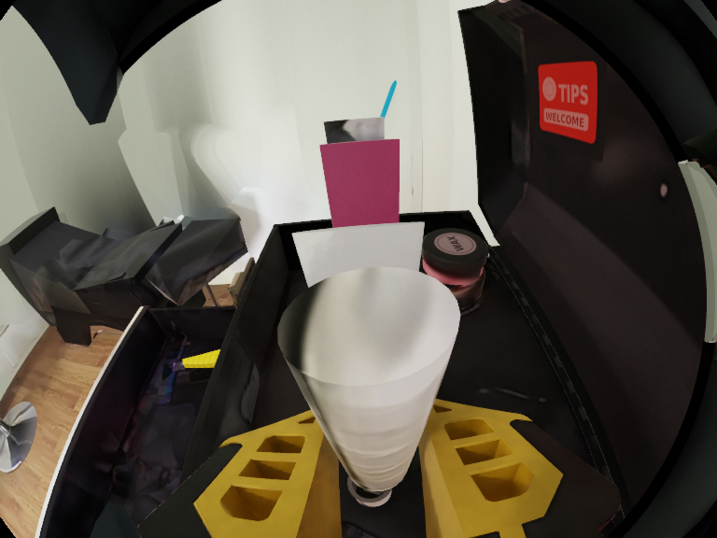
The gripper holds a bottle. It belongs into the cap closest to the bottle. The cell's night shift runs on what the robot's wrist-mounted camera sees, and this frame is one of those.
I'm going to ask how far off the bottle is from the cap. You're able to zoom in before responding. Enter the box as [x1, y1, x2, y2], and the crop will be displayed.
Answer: [320, 410, 440, 530]
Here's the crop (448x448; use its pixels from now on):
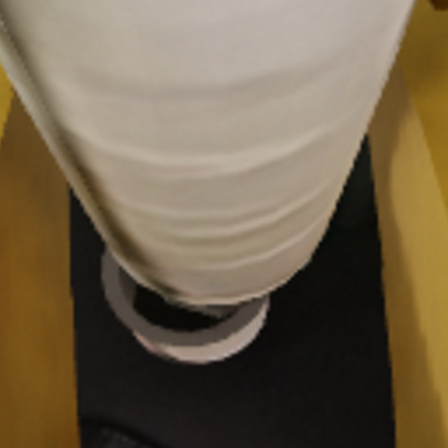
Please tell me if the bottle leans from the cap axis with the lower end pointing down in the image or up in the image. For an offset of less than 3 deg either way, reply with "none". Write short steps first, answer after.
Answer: Lower end at (214,252)
50 mm back along its center line: (208,109)
If it were straight, that would be at (198,110)
The difference has a component of 0.8 px up in the image
At about 10.53 px/mm, that's 0.8 / 10.53 = 0.1 mm
Its upper end leans asin(0.1 / 50) = 0° that way
Final answer: none
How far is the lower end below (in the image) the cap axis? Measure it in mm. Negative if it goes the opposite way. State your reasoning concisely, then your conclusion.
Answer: Lower end at (214,252), cap at (187,269)
Gap along the axis ≈ 19.2 mm
Pushed straight in, it lands at (218,285)
Its miss has a component of 17.0 px down in the image
Scale that way ≈ 6.61 px/mm
Offset = 17.0 / 6.61 = 2.6 mm
Final answer: 2.6
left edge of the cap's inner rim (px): (118,270)
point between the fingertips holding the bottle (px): (207,7)
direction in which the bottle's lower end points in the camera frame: [0.06, 0.81, 0.58]
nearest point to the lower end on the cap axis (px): (180,235)
